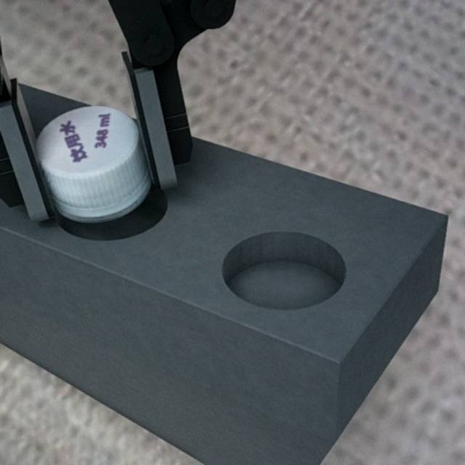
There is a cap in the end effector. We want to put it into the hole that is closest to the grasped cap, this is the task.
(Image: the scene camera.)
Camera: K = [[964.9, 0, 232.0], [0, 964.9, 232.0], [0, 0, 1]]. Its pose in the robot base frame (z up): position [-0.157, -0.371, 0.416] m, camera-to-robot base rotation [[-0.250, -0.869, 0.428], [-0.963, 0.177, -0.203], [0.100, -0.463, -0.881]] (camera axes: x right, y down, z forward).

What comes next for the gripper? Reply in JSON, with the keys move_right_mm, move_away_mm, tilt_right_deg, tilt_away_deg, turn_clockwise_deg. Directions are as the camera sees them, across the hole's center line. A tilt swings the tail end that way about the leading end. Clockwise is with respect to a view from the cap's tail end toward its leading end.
{"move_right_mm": 2.2, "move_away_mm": -1.6, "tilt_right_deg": 6, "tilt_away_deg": 10, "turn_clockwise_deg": 0}

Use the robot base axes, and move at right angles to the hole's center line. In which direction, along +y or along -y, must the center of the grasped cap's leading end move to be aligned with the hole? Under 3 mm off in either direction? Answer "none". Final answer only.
none

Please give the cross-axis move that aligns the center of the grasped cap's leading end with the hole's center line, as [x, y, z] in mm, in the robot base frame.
[-1.6, -2.0, 0.8]

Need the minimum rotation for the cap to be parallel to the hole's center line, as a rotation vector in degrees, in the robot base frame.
[7, 9, -3]

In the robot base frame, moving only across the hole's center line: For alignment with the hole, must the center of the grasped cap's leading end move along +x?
no

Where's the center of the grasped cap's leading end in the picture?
(101, 184)

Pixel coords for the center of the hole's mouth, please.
(111, 206)

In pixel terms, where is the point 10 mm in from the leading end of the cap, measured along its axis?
(94, 160)

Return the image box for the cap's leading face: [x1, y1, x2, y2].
[49, 149, 152, 223]

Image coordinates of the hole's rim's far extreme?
(107, 175)

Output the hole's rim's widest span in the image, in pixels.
115

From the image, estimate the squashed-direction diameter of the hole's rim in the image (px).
65

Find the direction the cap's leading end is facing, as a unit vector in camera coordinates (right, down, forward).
[0.10, 0.67, 0.74]

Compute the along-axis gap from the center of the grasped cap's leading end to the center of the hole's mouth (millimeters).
7.0

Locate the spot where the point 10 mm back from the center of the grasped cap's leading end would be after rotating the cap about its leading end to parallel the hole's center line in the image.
(97, 156)

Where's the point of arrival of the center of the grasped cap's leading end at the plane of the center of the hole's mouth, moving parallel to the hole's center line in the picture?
(103, 204)
